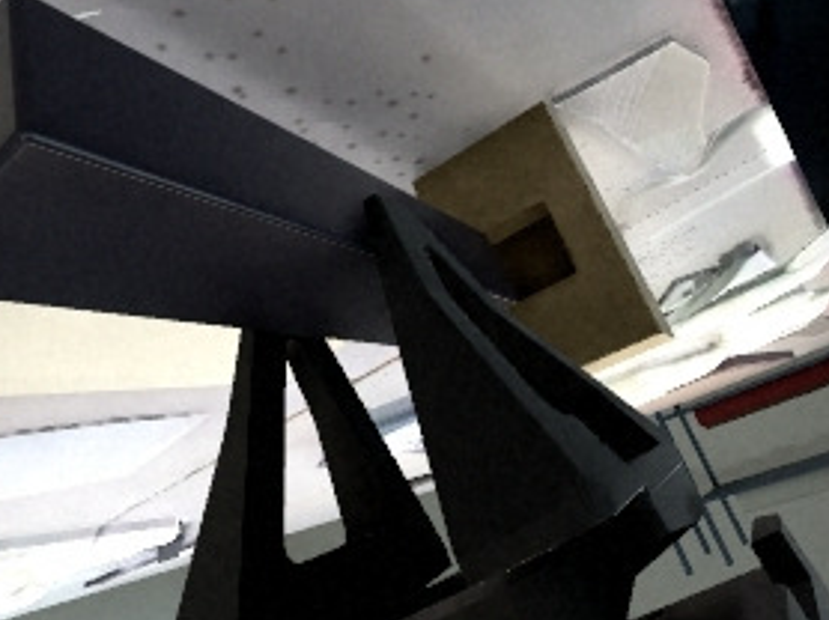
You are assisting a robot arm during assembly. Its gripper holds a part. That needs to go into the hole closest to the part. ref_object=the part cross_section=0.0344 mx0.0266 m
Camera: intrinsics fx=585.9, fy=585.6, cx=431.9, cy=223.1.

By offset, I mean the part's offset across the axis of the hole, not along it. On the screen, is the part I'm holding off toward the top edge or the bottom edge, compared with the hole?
bottom

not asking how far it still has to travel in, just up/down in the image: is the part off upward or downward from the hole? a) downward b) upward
a

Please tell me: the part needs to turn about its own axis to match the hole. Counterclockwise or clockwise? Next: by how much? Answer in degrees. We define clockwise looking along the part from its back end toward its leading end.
clockwise, 4.3 degrees

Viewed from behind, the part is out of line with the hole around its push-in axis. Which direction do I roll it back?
Clockwise

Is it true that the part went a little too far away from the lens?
Yes

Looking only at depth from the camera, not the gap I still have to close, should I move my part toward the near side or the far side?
Toward the near side.

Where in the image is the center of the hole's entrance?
[513, 259]

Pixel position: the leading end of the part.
[461, 292]

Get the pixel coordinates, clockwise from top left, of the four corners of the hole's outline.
[456, 248], [543, 199], [578, 272], [483, 319]

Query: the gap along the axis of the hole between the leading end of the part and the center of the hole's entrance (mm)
6.2 mm

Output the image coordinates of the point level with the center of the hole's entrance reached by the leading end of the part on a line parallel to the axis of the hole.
[469, 294]

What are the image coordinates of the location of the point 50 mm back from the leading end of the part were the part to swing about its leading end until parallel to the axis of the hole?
[374, 265]

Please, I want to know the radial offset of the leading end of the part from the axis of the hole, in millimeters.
19.7 mm
